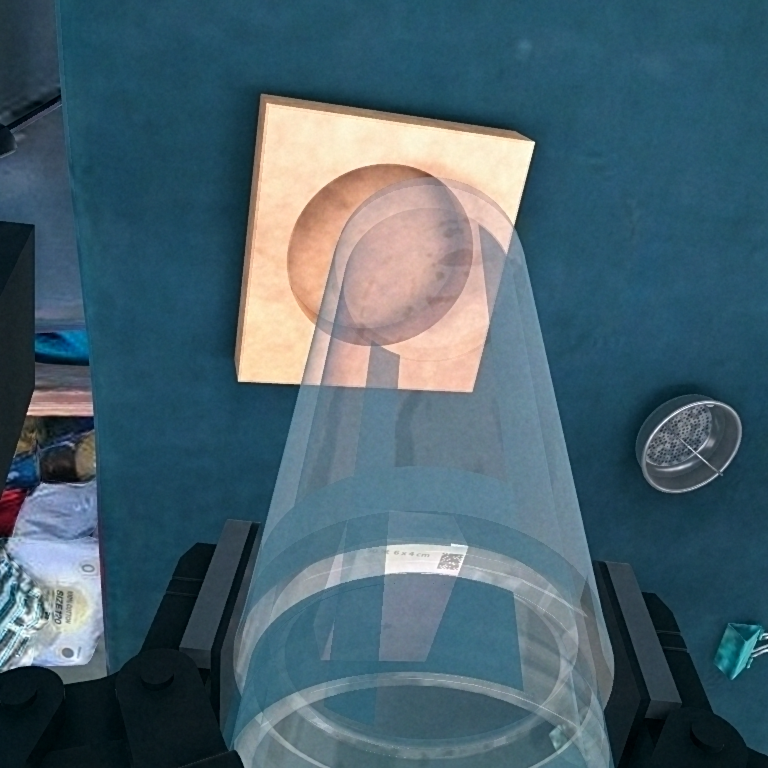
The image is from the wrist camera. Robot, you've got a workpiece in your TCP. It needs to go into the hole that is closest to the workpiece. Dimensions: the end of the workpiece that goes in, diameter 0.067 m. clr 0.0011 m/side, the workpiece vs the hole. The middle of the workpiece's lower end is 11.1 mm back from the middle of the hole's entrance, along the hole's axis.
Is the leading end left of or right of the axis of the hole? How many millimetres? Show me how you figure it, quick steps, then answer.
Leading end at [428, 267], hole at [382, 260]
Gap along the axis ≈ 11.1 mm
Pushed straight in, it lands at [419, 256]
Its miss has a component of 37.9 px right
Scale that way ≈ 2.67 px/mm
Offset = 37.9 / 2.67 = 14.2 mm
Answer: 14.2 mm right

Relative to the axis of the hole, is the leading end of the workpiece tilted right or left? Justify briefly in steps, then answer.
Leading end at [428, 267]
50 mm back along its center line: [426, 338]
If it were straight, that would be at [473, 324]
The difference has a component of 44.4 px left
At about 3.18 px/mm, that's 44.4 / 3.18 = 14.0 mm
Its tail end leans asin(14.0 / 50) = 16° that way, so its leading end points right
Answer: right

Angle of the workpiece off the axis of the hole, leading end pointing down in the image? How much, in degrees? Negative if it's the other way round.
-5

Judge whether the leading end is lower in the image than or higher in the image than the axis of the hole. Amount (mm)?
0.1 mm higher

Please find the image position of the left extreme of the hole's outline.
[286, 267]

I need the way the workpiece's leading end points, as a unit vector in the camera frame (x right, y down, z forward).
[0.05, -0.55, 0.83]
